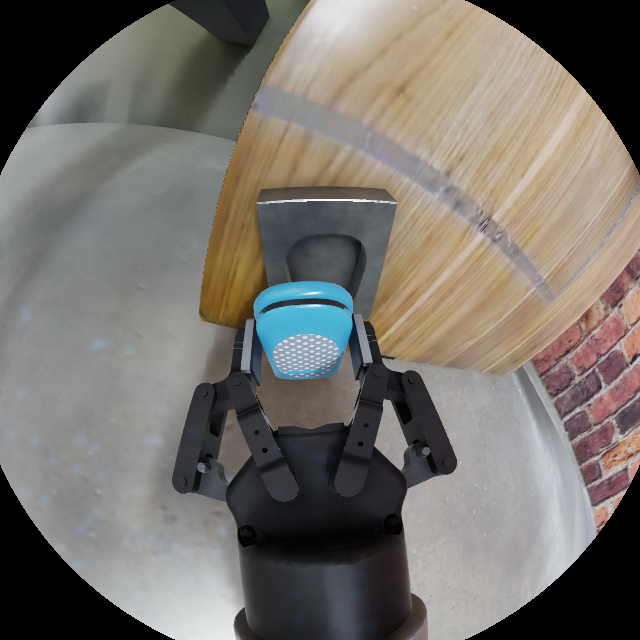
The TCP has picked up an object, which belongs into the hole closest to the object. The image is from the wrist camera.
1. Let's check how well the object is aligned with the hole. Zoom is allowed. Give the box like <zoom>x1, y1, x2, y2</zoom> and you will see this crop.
<zoom>190, 160, 450, 420</zoom>
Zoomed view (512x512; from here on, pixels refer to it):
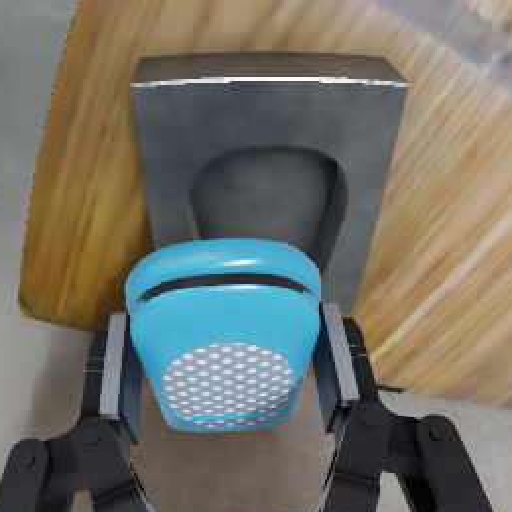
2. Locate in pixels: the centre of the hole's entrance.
(267, 230)
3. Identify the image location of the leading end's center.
(223, 309)
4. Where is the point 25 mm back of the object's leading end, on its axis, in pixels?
(227, 380)
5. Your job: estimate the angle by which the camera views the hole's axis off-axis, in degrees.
40 degrees
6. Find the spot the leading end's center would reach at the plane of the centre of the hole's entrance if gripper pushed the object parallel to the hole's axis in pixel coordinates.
(218, 232)
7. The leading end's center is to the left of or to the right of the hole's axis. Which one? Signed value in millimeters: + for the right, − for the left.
-18.6
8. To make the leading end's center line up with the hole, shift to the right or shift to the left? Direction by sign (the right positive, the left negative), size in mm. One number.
18.6
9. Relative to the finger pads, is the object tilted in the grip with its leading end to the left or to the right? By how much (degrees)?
0 degrees
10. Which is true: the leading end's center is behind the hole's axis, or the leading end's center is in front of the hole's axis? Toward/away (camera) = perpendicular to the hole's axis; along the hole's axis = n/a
In front
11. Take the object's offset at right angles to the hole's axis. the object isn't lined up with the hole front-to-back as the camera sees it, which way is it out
forward, toward the camera
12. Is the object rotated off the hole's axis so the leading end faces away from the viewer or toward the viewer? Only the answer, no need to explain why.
Toward
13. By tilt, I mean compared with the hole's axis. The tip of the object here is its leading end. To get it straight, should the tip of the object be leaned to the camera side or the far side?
Lean it 10° to the far side.
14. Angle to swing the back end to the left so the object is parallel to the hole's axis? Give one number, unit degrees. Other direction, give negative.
-2
